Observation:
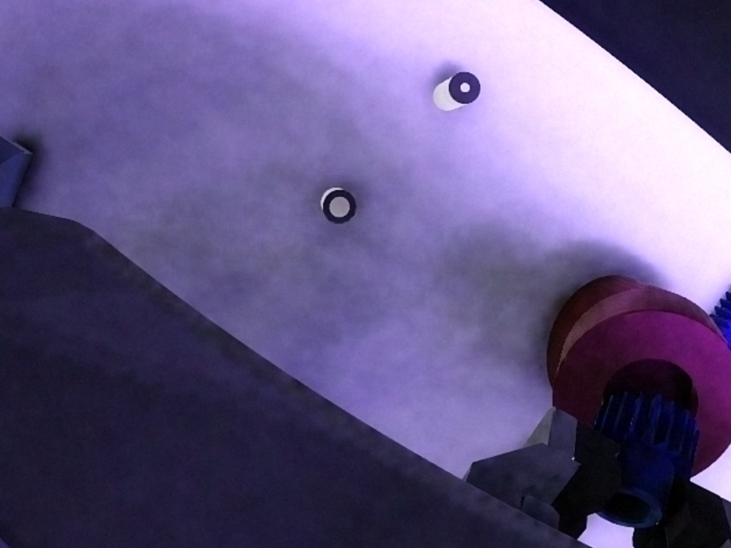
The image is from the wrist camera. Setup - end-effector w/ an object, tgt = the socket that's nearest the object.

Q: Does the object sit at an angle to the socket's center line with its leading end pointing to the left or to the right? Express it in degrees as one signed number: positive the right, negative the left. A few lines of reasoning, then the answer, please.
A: Leading end at (647, 426)
20 mm back along its center line: (624, 506)
If it were straight, that would be at (653, 472)
The difference has a component of 34.1 px to the left
At about 5.39 px/mm, that's 34.1 / 5.39 = 6.3 mm
Its tail end leans asin(6.3 / 20) = 18° that way, so its leading end points to the right
So: 18

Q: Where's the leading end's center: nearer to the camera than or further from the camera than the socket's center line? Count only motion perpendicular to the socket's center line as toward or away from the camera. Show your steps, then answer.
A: Leading end at (647, 426), socket at (650, 404)
Gap along the axis ≈ 20.1 mm
Pushed straight in, it lands at (642, 391)
Its miss has a component of 13.7 px nearer to the camera
Scale that way ≈ 3.8 px/mm
Offset = 13.7 / 3.8 = 3.6 mm
So: nearer

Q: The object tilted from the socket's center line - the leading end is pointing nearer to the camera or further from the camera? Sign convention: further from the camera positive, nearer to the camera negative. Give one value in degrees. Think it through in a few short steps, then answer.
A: Leading end at (647, 426)
20 mm back along its center line: (624, 506)
If it were straight, that would be at (653, 472)
The difference has a component of 37.1 px further from the camera
At about 4.55 px/mm, that's 37.1 / 4.55 = 8.2 mm
Its tail end leans asin(8.2 / 20) = 24° that way, so its leading end points nearer to the camera
So: -24
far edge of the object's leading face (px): (659, 458)
